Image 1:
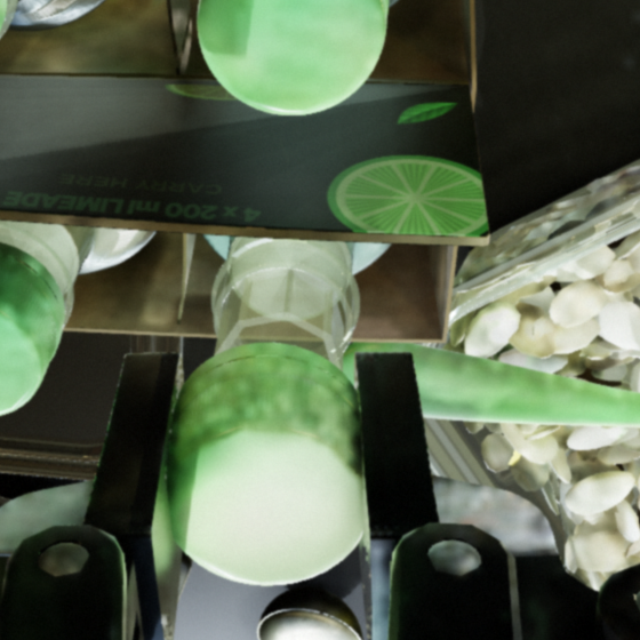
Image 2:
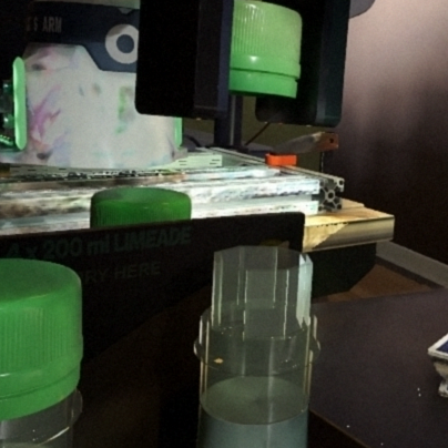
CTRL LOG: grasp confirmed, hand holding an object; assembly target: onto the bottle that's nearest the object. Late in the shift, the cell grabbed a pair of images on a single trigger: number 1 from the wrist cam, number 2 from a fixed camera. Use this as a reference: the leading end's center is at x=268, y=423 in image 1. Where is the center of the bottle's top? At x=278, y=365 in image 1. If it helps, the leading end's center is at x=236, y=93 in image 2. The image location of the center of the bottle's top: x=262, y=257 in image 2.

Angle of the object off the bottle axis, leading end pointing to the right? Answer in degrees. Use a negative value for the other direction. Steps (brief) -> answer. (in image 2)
Leading end at x=236, y=93
10 mm back along its center line: x=239, y=45
If it were straight, that would be at x=239, y=45
The difference has a component of 0.7 px to the right
At about 4.85 px/mm, that's 0.7 / 4.85 = 0.1 mm
Its rear end leans asin(0.1 / 10) = 1° that way, so its leading end points to the left
So: -1
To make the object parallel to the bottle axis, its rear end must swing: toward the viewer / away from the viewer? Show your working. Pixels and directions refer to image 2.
If it were straight, the object would be seen about 88° from end-on
It's seen about 92° from end-on
Its rear end leans 92 - 88 = 4° away from the viewer, so its leading end points toward the viewer
So: Toward
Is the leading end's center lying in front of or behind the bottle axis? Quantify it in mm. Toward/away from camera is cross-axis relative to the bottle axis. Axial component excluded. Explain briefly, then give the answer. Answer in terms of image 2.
Image 2: leading end at x=236, y=93, bottle at x=262, y=257
Image 1: leading end at x=268, y=423, bottle at x=278, y=365
Let g be the gap along the axis, d the offset away from image 2's camera, and s the offset to the right in image 2
s ≈ -7.1 mm
In image 2 it looks 34.4 mm out along the axis: 0.96 g + 0.27 d + 0.01 s = 34.4
In image 1 it looks 7.7 mm out along the axis: 0.57 g - 0.71 d + 0.41 s = 7.7
Solving: g = 32.7 mm, d = 11.3 mm
So: Behind, 11.3 mm
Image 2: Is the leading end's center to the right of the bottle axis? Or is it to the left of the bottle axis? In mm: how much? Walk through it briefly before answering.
Leading end at x=236, y=93, bottle at x=262, y=257
Gap along the axis ≈ 32.6 mm
Pushed straight on, it lands at x=229, y=242
Its miss has a component of 33.9 px to the left
Scale that way ≈ 4.77 px/mm
Offset = 33.9 / 4.77 = 7.1 mm
So: Left, 7.1 mm
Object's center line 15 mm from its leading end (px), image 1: x=266, y=495
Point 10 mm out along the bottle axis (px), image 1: x=273, y=402
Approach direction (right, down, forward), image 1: [0.10, -0.55, 0.83]
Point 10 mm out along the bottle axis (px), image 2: x=265, y=210
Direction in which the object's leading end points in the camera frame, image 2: [-0.08, 0.99, 0.09]
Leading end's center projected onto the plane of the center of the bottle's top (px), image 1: x=283, y=294
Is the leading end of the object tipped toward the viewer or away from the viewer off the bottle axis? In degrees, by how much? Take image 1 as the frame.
Away, 3°
